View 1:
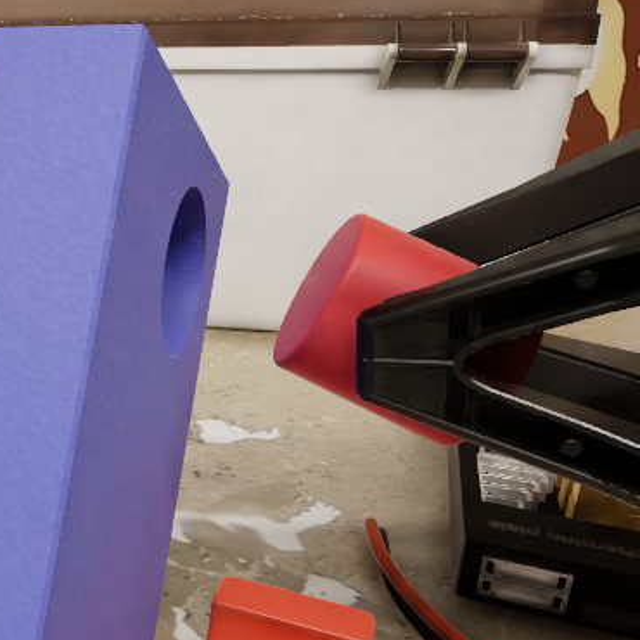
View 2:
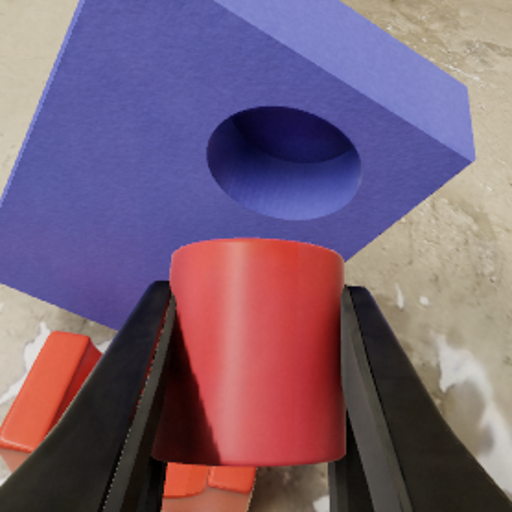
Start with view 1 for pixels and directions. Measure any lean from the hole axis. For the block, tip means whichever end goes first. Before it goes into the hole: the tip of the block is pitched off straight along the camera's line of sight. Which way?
Toward the lens
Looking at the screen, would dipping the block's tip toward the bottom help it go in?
Yes
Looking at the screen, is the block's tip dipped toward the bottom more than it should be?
No
